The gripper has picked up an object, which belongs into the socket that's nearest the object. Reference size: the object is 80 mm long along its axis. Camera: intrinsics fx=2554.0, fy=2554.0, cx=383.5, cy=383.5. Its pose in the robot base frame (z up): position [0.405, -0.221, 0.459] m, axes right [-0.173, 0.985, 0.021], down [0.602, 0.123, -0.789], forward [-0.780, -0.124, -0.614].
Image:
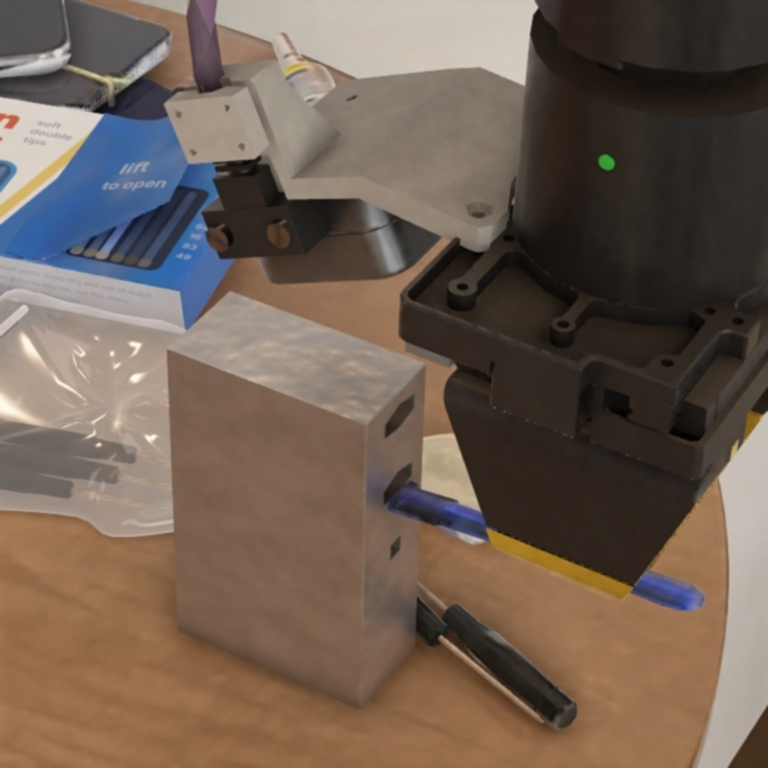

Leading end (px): [398, 495]
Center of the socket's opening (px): [397, 483]
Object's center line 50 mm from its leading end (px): [584, 559]
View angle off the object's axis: 66 degrees
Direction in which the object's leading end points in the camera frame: [-0.86, -0.28, 0.42]
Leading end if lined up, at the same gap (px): [400, 484]
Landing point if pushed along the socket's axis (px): [395, 494]
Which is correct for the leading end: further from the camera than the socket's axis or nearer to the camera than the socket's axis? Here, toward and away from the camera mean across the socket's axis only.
Further
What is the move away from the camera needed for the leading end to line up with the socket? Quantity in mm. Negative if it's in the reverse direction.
-1.5
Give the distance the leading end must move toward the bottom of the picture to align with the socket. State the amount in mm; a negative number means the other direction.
-2.7
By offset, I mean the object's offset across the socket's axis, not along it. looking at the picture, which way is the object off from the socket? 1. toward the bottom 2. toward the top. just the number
1
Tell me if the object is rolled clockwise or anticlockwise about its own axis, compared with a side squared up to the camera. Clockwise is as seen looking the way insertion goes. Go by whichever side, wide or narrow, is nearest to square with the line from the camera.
Anticlockwise
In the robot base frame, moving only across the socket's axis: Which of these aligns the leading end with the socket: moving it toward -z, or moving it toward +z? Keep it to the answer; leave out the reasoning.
+z
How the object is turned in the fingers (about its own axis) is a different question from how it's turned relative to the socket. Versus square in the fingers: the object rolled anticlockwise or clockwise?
Clockwise
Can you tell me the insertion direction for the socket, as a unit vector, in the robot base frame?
[-0.35, -0.94, 0.00]
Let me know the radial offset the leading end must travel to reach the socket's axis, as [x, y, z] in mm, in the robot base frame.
[-0.8, 0.3, 2.9]
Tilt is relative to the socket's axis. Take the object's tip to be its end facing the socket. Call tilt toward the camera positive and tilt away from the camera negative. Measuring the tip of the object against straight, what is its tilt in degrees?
-2°
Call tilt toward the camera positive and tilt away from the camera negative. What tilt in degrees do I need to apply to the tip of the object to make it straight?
+2°
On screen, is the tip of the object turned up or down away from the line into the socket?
down
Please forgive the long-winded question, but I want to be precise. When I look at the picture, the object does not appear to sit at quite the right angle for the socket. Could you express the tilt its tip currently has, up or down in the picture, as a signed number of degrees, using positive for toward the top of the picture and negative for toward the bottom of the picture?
-2°
